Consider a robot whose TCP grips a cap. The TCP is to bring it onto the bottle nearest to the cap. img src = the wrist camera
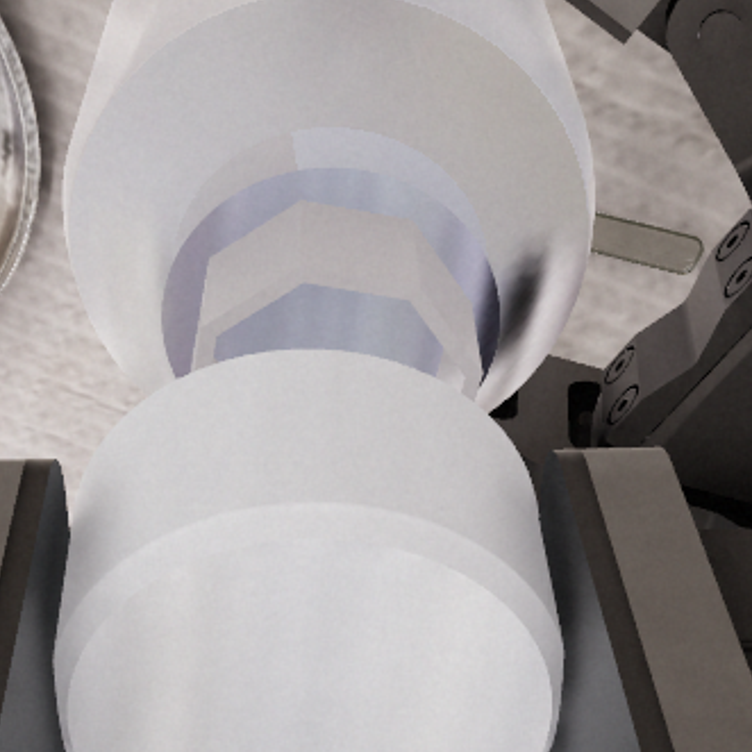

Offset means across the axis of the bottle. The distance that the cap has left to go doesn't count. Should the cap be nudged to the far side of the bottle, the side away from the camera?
Yes
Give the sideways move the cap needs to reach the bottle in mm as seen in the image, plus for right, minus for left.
+2.2 mm
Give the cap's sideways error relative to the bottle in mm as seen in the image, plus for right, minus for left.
-2.2 mm
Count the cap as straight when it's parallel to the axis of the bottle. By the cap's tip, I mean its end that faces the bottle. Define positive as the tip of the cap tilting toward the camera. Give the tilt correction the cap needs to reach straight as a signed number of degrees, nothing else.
-4
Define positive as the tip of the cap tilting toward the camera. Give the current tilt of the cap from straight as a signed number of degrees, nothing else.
4
